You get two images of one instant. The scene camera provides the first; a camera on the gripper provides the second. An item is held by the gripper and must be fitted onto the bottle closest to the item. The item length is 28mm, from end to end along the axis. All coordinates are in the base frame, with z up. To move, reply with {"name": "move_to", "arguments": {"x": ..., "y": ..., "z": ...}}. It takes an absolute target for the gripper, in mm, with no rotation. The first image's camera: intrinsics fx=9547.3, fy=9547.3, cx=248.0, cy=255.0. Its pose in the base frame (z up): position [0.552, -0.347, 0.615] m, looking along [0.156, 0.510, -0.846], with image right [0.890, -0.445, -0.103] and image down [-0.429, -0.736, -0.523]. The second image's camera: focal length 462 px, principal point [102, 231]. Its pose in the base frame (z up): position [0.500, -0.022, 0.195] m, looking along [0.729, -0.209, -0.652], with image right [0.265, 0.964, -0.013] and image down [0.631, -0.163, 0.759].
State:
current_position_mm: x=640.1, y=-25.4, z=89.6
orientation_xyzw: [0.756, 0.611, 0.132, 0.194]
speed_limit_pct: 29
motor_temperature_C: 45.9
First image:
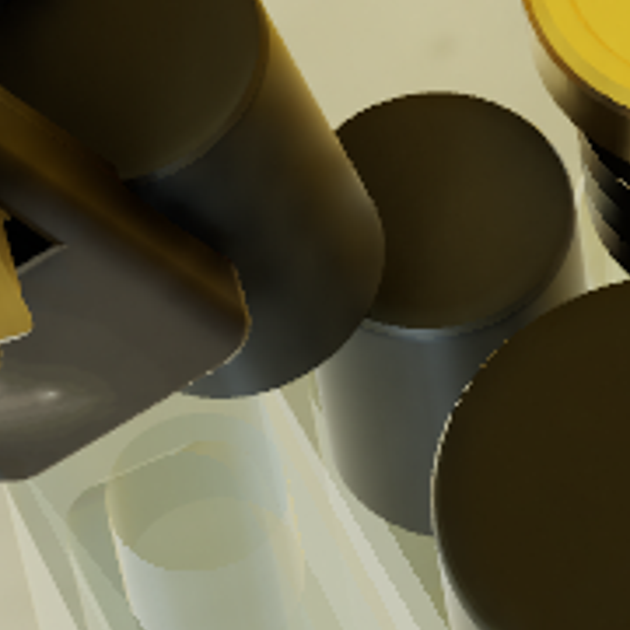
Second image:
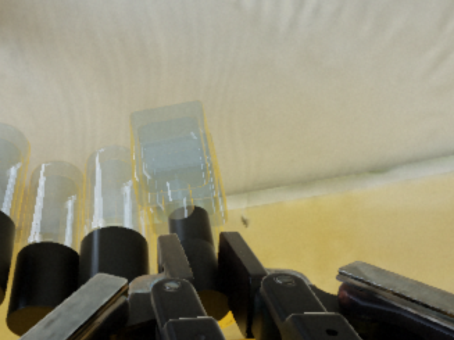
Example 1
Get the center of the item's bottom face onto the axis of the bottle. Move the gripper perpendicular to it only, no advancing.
{"name": "move_to", "arguments": {"x": 633.2, "y": -27.3, "z": 89.6}}

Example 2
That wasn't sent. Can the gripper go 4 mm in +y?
{"name": "move_to", "arguments": {"x": 640.1, "y": -21.4, "z": 89.6}}

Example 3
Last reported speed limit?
29%
